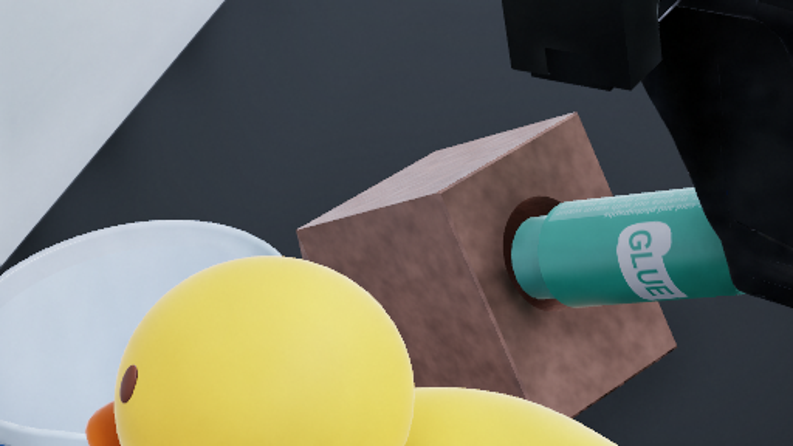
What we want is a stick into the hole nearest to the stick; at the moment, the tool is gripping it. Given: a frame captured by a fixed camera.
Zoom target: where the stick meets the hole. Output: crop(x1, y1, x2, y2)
crop(360, 10, 760, 410)
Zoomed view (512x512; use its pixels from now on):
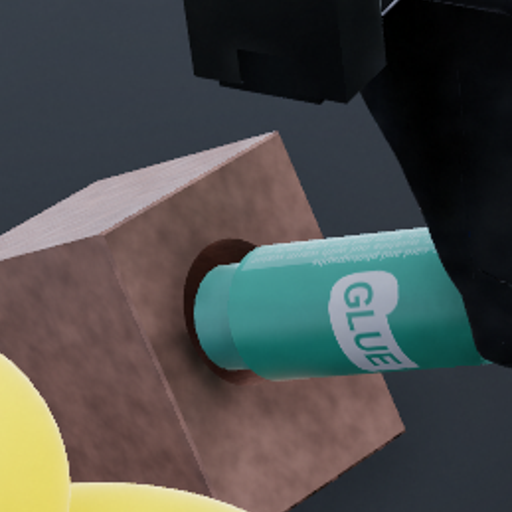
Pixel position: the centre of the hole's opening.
(239, 311)
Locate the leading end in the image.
(229, 317)
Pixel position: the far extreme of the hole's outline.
(292, 299)
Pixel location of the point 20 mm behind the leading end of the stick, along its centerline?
(337, 307)
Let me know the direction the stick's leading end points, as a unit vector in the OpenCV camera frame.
[-0.71, 0.08, 0.70]
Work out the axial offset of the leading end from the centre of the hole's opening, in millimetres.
6.4
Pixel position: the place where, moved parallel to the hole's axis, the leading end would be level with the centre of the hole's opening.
(199, 324)
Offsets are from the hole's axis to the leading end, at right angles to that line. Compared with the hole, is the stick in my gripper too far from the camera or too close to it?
It's too close to the camera.
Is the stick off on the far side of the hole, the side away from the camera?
No
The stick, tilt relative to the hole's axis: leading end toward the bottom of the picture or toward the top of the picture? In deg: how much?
5.7 deg up
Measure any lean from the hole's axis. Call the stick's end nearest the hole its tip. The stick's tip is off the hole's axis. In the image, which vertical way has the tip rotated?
Up
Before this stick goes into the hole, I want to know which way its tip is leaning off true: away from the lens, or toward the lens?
Toward the lens
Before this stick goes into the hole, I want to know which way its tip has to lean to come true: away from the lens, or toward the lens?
Away from the lens
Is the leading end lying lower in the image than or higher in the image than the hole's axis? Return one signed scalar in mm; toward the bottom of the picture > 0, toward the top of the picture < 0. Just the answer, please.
0.4
